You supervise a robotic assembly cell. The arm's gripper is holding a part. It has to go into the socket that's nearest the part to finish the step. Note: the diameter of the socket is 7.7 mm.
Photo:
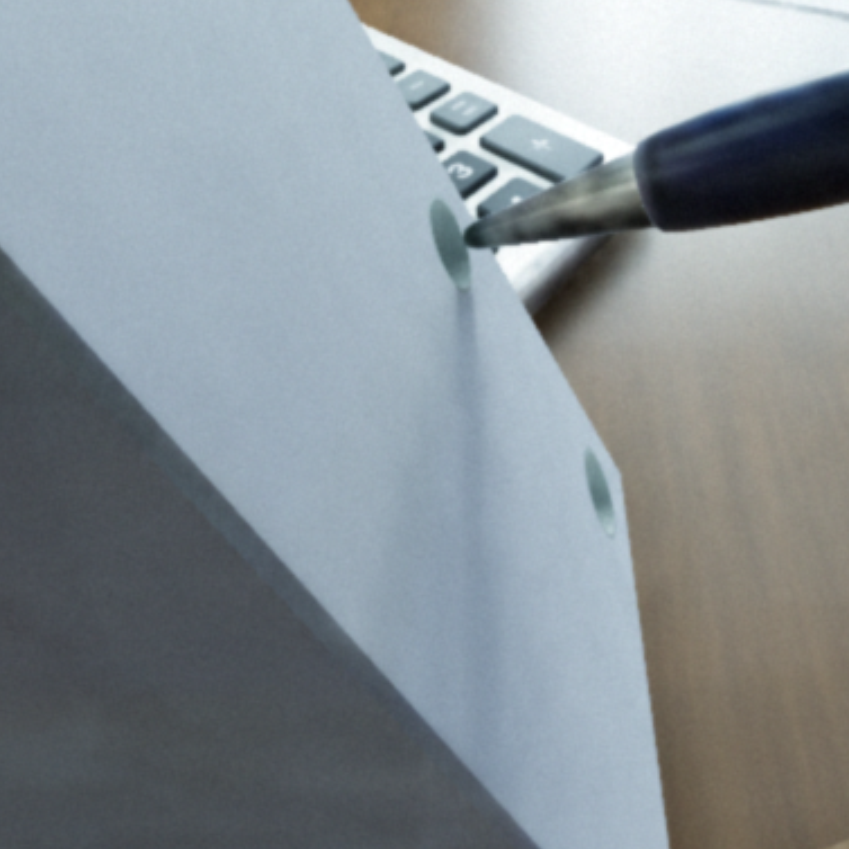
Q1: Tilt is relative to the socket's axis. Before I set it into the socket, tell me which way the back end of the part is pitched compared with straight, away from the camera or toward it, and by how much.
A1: Toward the camera by 8°
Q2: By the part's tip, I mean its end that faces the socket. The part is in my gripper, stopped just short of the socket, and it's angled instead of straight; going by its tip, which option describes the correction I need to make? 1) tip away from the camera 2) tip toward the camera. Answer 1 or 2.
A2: 2
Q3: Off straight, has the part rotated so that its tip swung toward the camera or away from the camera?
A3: Away from the camera
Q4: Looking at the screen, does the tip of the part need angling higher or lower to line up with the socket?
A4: Lower
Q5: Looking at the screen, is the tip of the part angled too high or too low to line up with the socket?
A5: Too high
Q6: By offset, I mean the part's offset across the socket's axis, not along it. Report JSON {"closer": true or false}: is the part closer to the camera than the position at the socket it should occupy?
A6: {"closer": false}
